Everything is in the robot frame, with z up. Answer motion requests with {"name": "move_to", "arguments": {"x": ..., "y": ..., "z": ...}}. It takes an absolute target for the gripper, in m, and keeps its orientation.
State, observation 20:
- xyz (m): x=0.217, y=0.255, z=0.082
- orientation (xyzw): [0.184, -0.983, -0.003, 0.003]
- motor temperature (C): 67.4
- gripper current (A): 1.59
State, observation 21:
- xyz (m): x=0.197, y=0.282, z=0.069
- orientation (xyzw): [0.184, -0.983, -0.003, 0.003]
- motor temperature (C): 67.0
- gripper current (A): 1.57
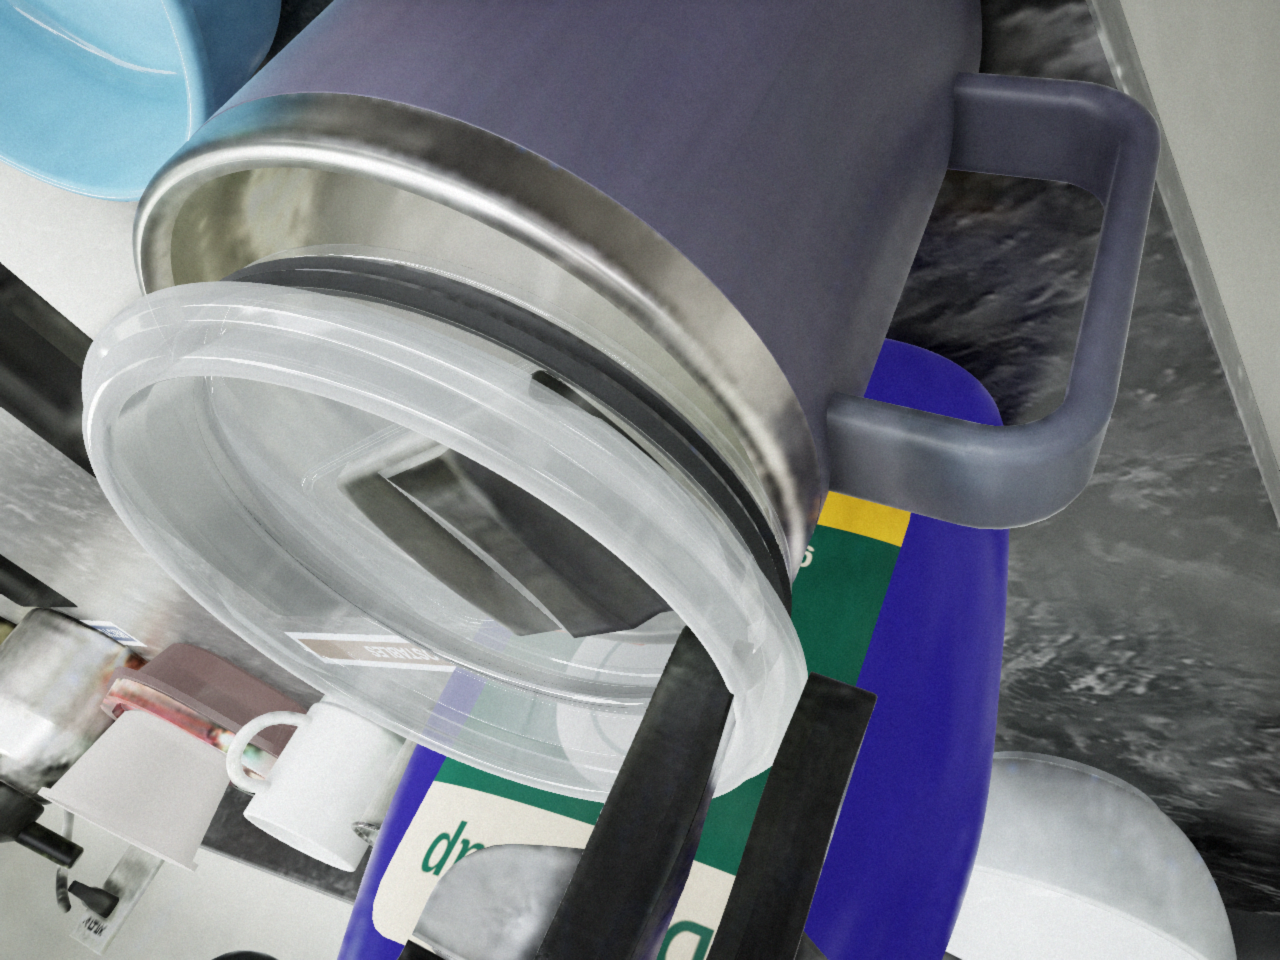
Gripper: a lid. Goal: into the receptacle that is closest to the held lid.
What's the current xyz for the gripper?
x=0.197, y=0.282, z=0.069

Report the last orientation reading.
[0.184, -0.983, -0.003, 0.003]

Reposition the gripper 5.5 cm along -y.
{"name": "move_to", "arguments": {"x": 0.197, "y": 0.227, "z": 0.069}}

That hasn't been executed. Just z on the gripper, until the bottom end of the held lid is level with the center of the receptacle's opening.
{"name": "move_to", "arguments": {"x": 0.197, "y": 0.282, "z": 0.066}}
